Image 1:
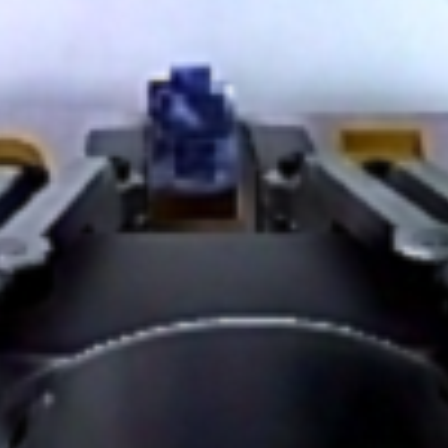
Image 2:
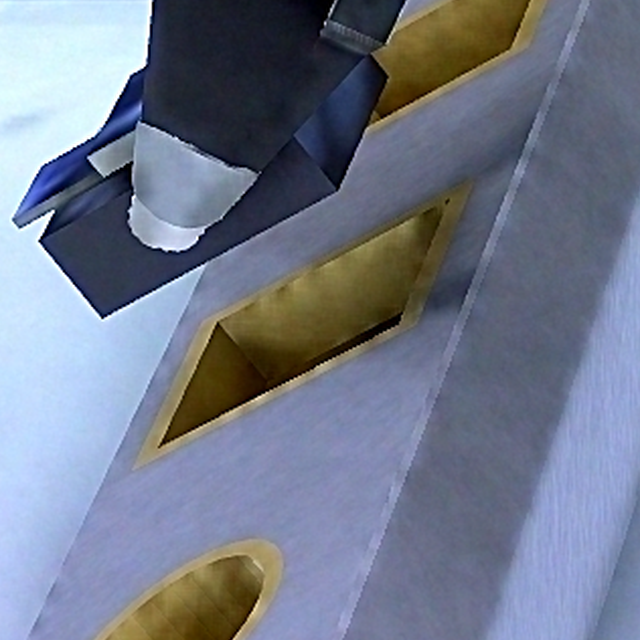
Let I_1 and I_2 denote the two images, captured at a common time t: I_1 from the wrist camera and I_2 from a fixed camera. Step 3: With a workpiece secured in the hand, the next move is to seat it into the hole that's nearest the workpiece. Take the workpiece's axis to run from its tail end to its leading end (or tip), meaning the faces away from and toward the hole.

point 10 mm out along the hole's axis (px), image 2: (234, 238)
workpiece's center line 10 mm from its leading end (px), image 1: (192, 120)
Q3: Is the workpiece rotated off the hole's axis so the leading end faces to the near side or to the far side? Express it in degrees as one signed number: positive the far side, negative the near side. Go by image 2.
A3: -0.3
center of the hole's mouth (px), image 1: (196, 172)
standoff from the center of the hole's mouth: 13.6 mm
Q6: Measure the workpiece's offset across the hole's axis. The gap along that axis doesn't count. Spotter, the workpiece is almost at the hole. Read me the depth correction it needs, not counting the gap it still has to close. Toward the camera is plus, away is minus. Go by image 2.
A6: -4.3 mm
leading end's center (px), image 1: (190, 150)
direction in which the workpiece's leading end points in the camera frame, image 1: [-0.03, 0.75, 0.66]
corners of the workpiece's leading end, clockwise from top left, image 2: (160, 203), (389, 76), (338, 191), (102, 319)
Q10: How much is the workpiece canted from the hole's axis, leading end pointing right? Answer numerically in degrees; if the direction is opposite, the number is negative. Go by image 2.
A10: -0.4
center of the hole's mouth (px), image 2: (304, 322)
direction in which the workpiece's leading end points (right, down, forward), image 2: [0.60, 0.75, 0.26]
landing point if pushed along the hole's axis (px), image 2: (341, 313)
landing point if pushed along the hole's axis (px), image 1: (188, 188)
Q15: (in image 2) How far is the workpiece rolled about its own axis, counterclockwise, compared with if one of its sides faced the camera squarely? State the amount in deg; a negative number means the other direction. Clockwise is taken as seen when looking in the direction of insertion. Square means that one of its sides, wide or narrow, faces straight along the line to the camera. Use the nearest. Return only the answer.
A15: -31.1
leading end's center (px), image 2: (246, 197)
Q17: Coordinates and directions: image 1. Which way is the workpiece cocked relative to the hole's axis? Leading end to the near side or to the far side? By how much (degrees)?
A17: far side, 0.2 degrees
